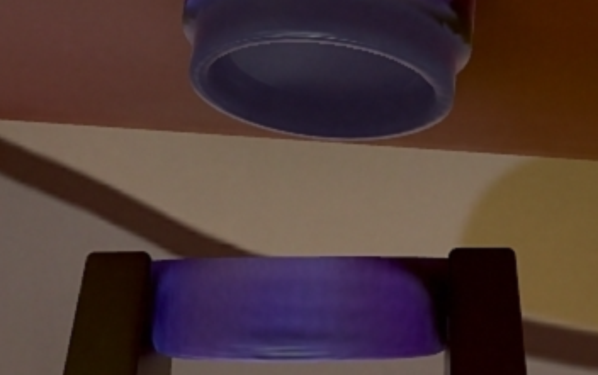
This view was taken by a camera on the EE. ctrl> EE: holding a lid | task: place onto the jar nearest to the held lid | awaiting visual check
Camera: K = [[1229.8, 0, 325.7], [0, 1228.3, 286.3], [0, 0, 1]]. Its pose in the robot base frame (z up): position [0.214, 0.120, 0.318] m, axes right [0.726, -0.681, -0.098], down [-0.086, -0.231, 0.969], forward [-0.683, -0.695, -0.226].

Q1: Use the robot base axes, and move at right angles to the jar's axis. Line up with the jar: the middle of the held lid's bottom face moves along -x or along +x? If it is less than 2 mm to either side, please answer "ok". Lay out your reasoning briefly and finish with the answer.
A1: Move right ≈ 0.1 mm, along [0.70, -0.72, 0.00]
Move to the far side ≈ -3.7 mm, along [-0.72, -0.70, 0.00]
x: 0.1 × 0.7 + -3.7 × -0.72 = 2.7 mm
=> +x
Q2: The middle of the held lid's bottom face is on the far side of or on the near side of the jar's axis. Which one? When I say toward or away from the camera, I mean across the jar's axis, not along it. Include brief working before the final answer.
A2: Leading end at (302, 260), jar at (320, 93)
Gap along the axis ≈ 19.4 mm
Pushed straight on, it lands at (319, 105)
Its miss has a component of 11.6 px to the far side
Scale that way ≈ 3.14 px/mm
Offset = 11.6 / 3.14 = 3.7 mm
=> far side
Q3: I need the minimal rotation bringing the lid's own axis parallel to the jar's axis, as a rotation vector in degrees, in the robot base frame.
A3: [-14, 5, 0]
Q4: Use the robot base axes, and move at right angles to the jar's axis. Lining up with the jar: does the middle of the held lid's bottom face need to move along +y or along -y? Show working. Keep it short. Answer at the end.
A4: Move right ≈ 0.1 mm, along [0.70, -0.72, 0.00]
Move to the far side ≈ -3.7 mm, along [-0.72, -0.70, 0.00]
y: 0.1 × -0.72 + -3.7 × -0.7 = 2.5 mm
=> +y
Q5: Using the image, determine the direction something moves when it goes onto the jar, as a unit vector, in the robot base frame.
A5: [0.00, 0.00, -1.00]
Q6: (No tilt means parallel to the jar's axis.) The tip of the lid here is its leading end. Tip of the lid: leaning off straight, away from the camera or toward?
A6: Toward
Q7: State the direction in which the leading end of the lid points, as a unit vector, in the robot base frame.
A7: [0.08, 0.24, -0.97]
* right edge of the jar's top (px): (453, 108)
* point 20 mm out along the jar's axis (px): (303, 257)
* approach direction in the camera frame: [0.10, -0.97, 0.23]
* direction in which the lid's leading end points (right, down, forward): [-0.01, -1.00, 0.00]
